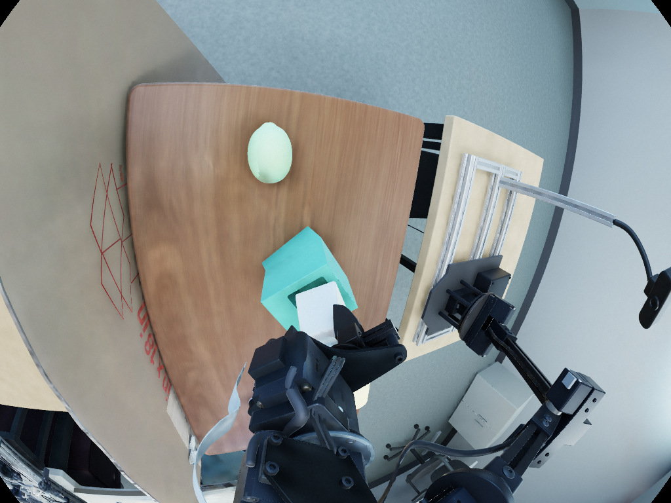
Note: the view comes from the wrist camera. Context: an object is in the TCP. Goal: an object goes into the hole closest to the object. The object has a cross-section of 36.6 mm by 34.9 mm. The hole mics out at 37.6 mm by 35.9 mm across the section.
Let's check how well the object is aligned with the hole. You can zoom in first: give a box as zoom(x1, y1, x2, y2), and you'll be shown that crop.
zoom(260, 250, 390, 380)
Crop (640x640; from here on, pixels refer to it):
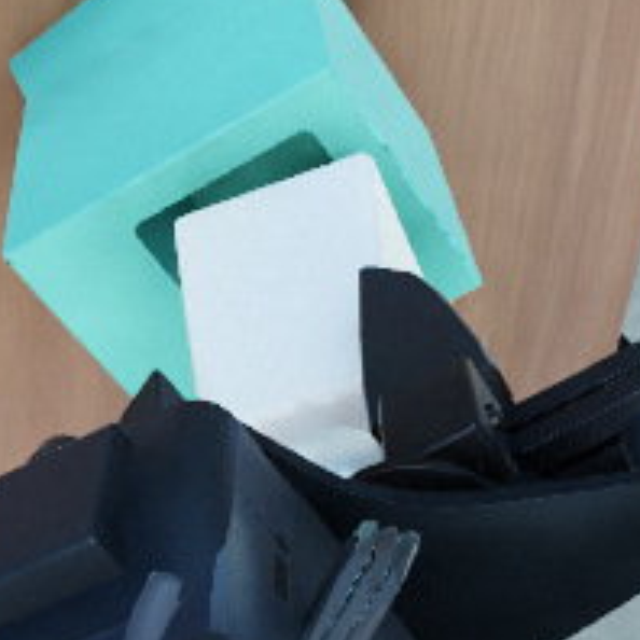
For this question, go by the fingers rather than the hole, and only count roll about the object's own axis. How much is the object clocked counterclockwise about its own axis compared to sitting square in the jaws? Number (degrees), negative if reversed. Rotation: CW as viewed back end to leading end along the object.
-9
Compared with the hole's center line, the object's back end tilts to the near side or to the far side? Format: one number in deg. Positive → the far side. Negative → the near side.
-1
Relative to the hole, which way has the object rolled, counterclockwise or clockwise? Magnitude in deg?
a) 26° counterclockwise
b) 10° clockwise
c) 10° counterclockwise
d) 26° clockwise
b
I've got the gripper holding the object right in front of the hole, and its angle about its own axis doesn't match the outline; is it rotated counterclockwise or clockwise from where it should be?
It's rotated 10° clockwise from where it should be.
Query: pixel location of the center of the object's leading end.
(304, 259)
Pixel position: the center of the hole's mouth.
(271, 247)
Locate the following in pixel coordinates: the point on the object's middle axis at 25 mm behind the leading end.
(314, 346)
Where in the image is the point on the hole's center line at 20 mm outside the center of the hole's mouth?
(281, 313)
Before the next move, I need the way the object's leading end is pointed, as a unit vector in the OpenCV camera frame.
[-0.10, -0.41, 0.91]
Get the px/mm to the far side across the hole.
4.5
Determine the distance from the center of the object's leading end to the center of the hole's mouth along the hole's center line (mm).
6.2
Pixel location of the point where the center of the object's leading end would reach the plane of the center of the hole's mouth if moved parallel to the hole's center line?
(301, 239)
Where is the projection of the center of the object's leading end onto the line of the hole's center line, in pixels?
(274, 267)
